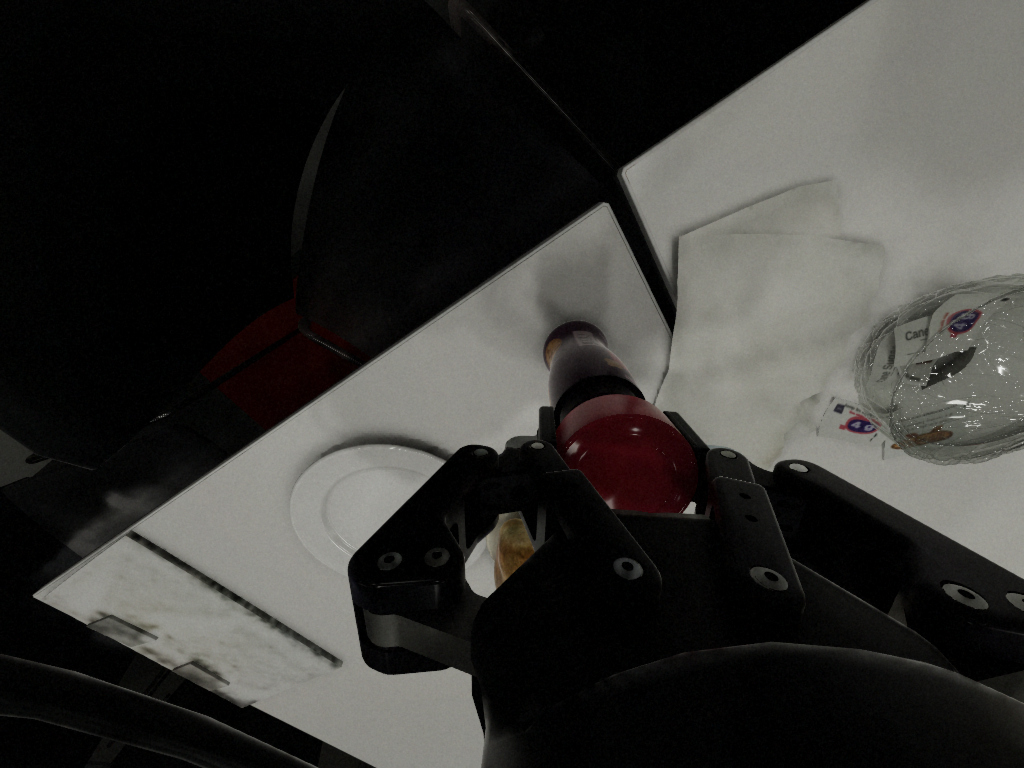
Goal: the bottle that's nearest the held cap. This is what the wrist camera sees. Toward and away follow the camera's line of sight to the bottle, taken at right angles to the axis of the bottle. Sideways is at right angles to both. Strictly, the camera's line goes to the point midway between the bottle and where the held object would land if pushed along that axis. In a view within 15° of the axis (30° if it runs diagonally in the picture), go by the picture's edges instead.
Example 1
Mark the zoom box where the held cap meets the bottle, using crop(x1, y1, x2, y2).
crop(490, 320, 710, 540)
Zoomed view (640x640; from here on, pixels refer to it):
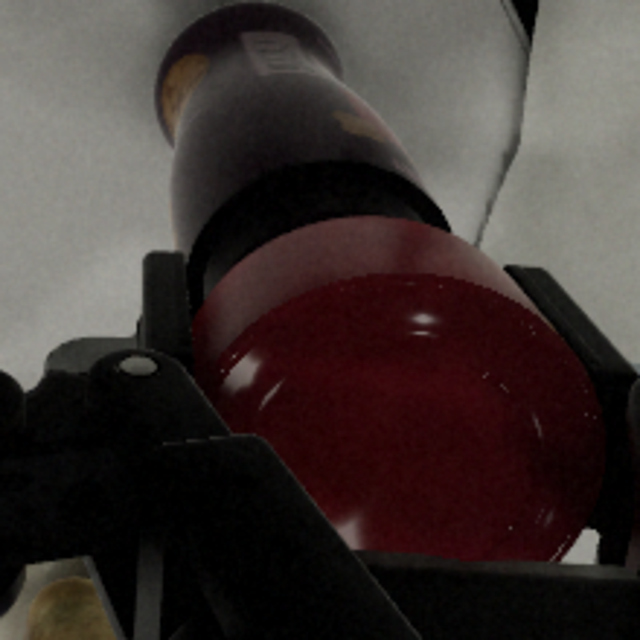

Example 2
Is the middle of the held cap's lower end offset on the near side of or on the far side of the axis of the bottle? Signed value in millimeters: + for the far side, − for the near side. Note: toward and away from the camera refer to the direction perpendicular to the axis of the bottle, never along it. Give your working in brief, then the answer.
Leading end at [358, 384], bottle at [333, 318]
Gap along the axis ≈ 32.9 mm
Pushed straight on, it lands at [312, 262]
Its miss has a component of 60.0 px to the near side
Scale that way ≈ 4.95 px/mm
Offset = 60.0 / 4.95 = 12.1 mm
So: -12.1

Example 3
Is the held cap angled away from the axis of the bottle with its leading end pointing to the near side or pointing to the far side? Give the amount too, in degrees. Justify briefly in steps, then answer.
Leading end at [358, 384]
20 mm back along its center line: [388, 462]
If it were straight, that would be at [396, 485]
The difference has a component of 22.3 px to the near side
At about 6.25 px/mm, that's 22.3 / 6.25 = 3.6 mm
Its back end leans asin(3.6 / 20) = 10° that way, so its leading end points to the far side
So: far side, 10 degrees

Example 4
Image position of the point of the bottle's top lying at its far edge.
[367, 409]

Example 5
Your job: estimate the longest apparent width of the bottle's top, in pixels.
252 px

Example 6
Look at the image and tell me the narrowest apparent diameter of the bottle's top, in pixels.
202 px

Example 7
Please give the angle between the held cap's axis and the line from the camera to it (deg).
29 degrees

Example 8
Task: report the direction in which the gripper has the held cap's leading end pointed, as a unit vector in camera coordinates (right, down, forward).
[0.08, -0.30, 0.95]
